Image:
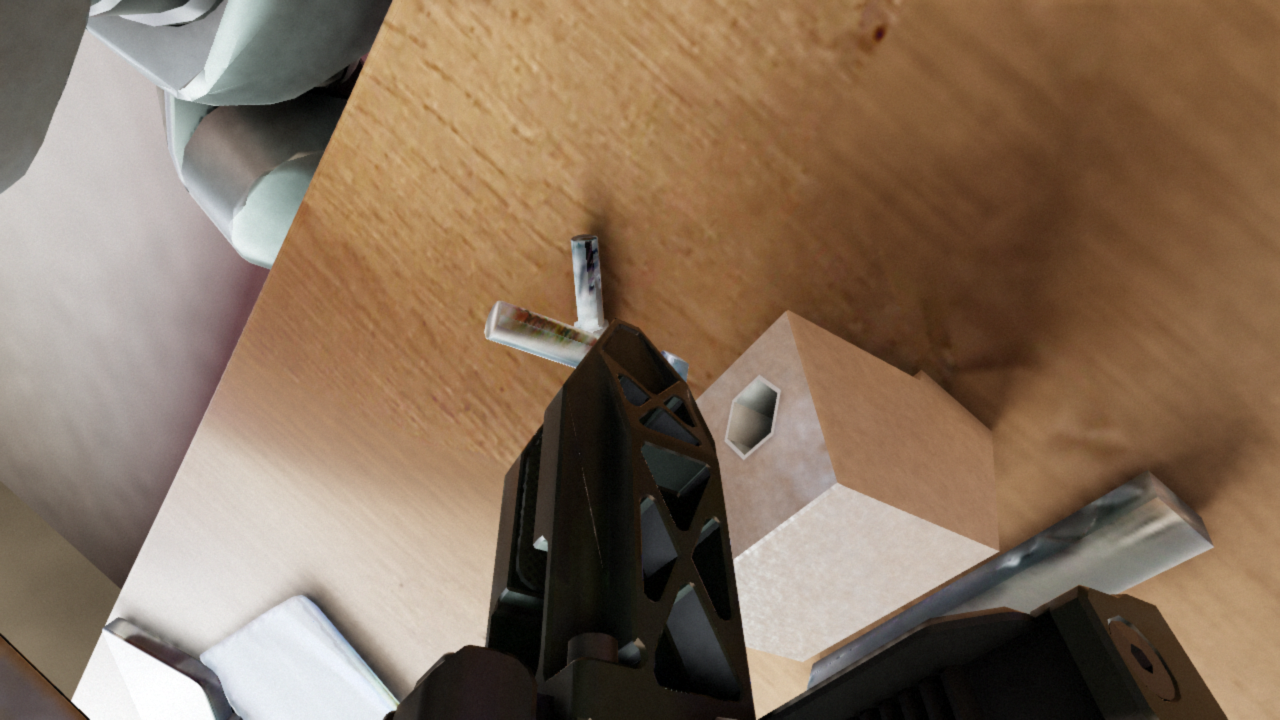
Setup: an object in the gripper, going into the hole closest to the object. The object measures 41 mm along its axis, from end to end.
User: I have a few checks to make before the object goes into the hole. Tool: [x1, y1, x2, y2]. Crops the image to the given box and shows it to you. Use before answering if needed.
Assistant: [480, 150, 870, 540]
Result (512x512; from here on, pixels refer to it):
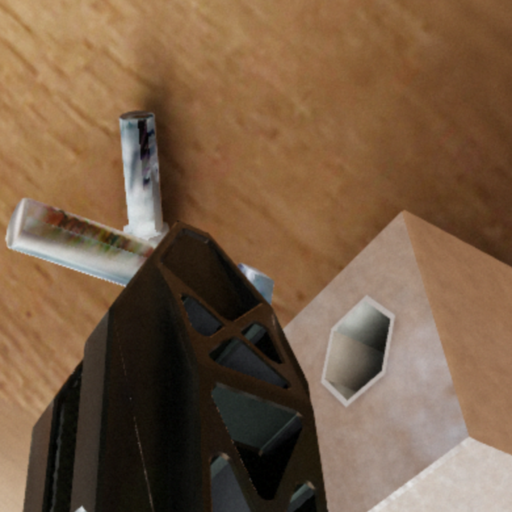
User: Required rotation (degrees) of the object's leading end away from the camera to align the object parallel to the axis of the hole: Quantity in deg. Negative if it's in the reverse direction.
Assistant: -4.7
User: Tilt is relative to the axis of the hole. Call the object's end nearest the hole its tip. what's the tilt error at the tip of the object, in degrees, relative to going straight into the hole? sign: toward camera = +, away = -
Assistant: -4.7°
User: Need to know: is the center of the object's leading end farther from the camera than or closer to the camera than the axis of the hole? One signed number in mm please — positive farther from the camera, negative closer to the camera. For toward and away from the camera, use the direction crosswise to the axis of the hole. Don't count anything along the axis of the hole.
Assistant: 1.9
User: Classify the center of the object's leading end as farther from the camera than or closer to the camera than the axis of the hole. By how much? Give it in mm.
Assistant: Farther, 1.9 mm
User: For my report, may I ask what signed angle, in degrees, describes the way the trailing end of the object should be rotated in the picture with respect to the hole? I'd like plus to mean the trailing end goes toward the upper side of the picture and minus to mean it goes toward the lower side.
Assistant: +4.0°
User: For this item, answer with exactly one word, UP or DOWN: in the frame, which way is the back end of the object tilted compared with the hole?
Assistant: DOWN
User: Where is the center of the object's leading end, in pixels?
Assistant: [254, 304]
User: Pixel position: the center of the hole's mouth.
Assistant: [356, 349]
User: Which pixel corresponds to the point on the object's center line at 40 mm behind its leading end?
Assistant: [21, 223]
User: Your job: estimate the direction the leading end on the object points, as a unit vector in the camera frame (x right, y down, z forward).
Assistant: [0.83, 0.29, 0.48]
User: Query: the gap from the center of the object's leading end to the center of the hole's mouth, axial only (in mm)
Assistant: 19.8 mm
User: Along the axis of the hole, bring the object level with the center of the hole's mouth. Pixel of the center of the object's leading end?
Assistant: [350, 346]
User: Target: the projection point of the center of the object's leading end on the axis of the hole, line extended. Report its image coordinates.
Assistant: [259, 306]
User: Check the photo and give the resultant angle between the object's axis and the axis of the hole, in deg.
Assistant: 6.2°
